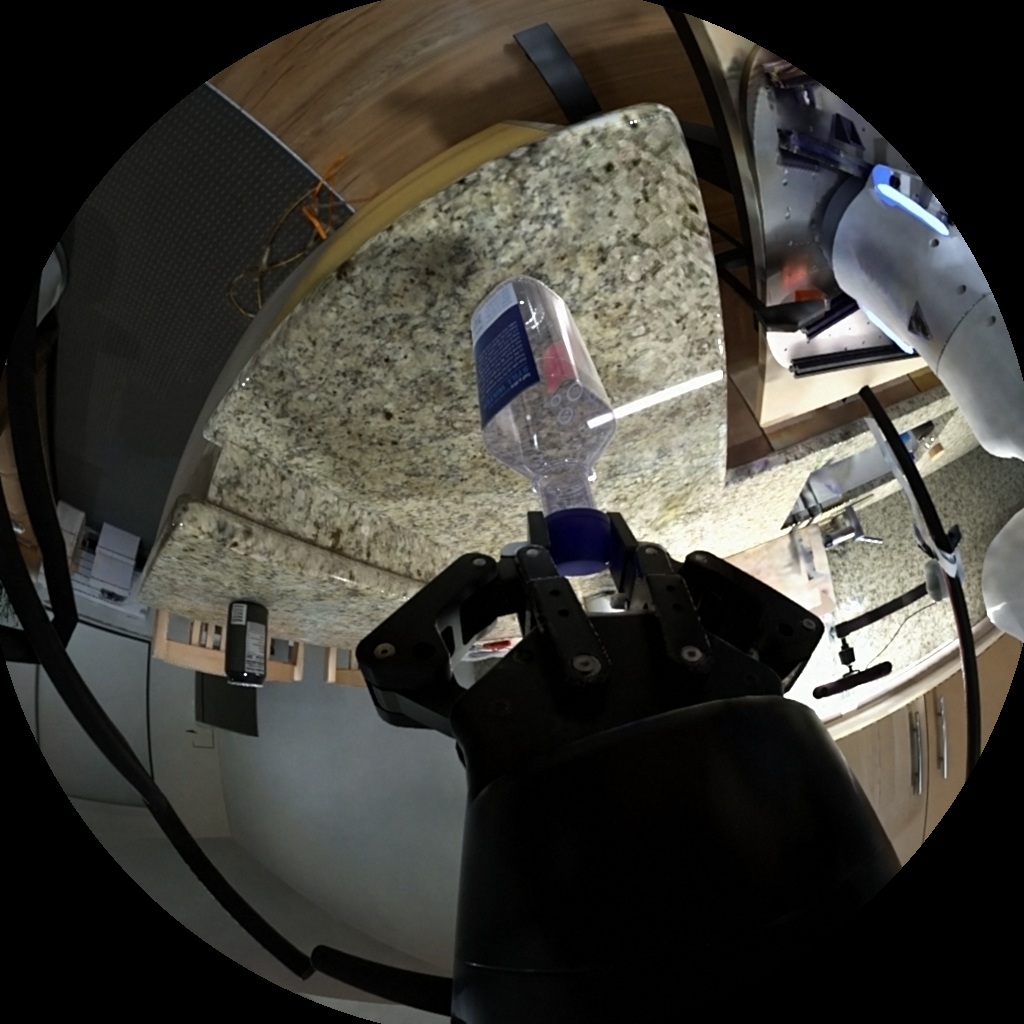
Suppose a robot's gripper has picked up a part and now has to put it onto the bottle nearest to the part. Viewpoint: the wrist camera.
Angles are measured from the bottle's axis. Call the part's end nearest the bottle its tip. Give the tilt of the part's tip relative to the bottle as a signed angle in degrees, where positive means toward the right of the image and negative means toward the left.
+8°

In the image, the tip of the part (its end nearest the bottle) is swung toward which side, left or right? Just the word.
right

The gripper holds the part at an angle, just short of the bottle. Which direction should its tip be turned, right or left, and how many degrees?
Left, 8 degrees

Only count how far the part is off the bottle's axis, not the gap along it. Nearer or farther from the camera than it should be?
nearer

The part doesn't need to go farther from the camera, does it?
Yes, it does.

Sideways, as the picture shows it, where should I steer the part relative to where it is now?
Further left

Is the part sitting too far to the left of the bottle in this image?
No

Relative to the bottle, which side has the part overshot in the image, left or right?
Right
